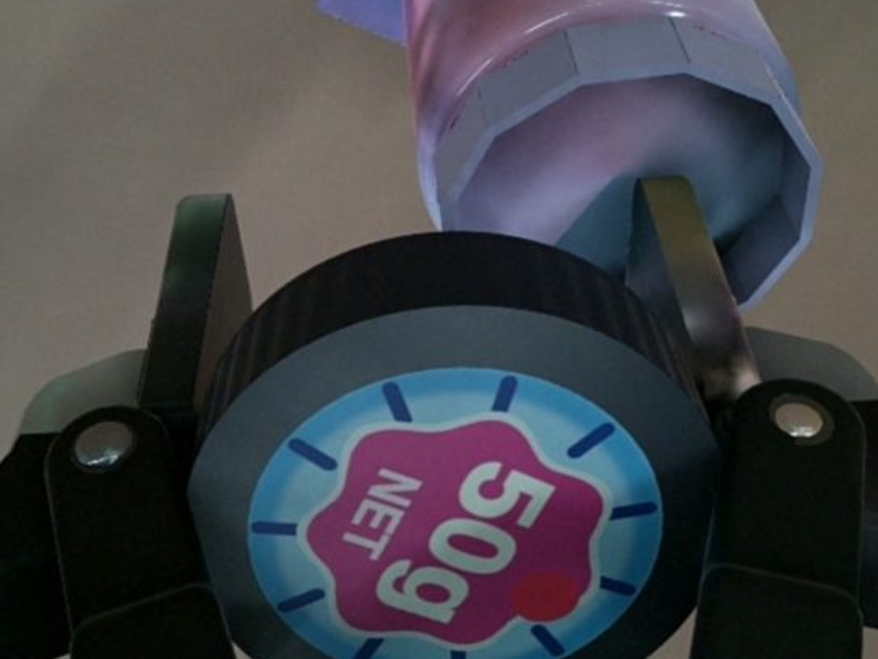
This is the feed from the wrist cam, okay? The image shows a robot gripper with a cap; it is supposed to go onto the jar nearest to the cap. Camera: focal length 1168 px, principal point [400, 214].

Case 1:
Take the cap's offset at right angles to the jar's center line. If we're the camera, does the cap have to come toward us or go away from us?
toward us

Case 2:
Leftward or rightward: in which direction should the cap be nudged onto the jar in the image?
Rightward

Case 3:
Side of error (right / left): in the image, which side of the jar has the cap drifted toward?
Left

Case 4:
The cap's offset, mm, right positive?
-24.4 mm

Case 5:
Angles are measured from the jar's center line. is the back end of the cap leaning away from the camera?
no
